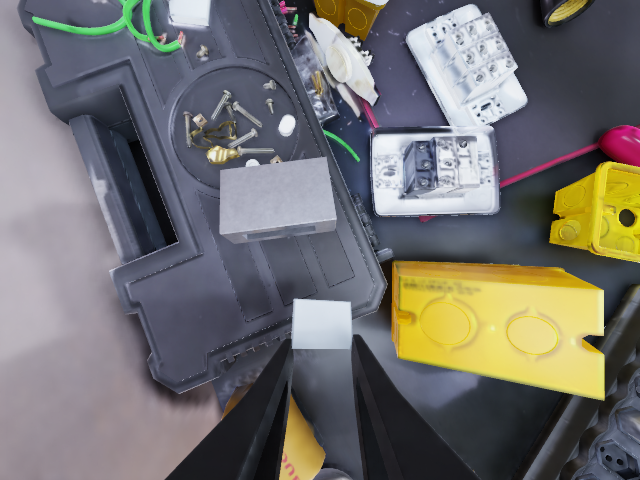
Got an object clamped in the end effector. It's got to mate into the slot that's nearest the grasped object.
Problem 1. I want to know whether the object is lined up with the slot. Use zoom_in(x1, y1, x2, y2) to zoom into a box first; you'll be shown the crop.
zoom_in(230, 140, 430, 340)
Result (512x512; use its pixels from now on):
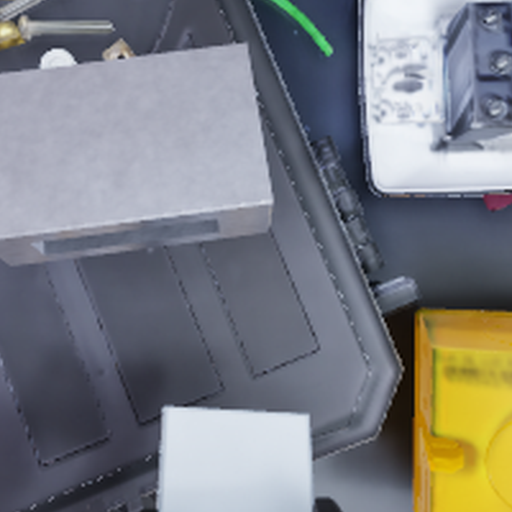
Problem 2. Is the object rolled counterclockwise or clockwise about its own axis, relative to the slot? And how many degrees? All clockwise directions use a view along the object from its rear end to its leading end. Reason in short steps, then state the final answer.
Across its leading end, its midline runs from [163, 407] to [306, 415]
Matched to the slot, that would run from [163, 411] to [311, 411]
So it's rolled about 16° clockwise
=> 16° clockwise
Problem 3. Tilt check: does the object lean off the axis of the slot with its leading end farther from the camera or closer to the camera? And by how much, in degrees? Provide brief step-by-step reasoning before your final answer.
If it were straight, the object would be seen about 88° from end-on
It's seen about 80° from end-on
Its rear end leans 88 - 80 = 8° closer to the camera, so its leading end points farther from the camera
=> 8° farther
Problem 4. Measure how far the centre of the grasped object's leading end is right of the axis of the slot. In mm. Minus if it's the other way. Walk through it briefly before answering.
Leading end at [237, 411], slot at [128, 237]
Gap along the axis ≈ 30.7 mm
Pushed straight in, it lands at [217, 255]
Its miss has a component of 85.9 px right
Scale that way ≈ 5.34 px/mm
Offset = 85.9 / 5.34 = 16.1 mm
=> +16.1
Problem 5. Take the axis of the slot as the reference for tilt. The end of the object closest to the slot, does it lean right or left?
It leans right.
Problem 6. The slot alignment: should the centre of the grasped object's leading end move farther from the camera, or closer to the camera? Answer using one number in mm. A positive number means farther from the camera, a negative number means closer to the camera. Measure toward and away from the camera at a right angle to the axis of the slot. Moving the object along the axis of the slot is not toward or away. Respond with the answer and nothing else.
-15.3
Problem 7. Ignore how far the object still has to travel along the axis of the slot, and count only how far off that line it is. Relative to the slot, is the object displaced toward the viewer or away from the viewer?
Away from the viewer
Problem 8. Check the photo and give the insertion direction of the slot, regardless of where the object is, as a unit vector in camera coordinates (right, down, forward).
[-0.13, -0.94, 0.30]
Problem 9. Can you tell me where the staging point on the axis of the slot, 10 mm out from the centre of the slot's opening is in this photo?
[132, 293]
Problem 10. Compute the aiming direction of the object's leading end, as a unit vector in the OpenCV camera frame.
[0.01, -0.90, 0.44]
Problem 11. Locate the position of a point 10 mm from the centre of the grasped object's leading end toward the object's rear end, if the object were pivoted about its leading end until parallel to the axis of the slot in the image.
[244, 468]
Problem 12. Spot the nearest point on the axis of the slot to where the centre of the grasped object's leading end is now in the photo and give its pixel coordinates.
[142, 421]
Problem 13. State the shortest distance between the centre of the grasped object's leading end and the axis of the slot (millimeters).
22.2
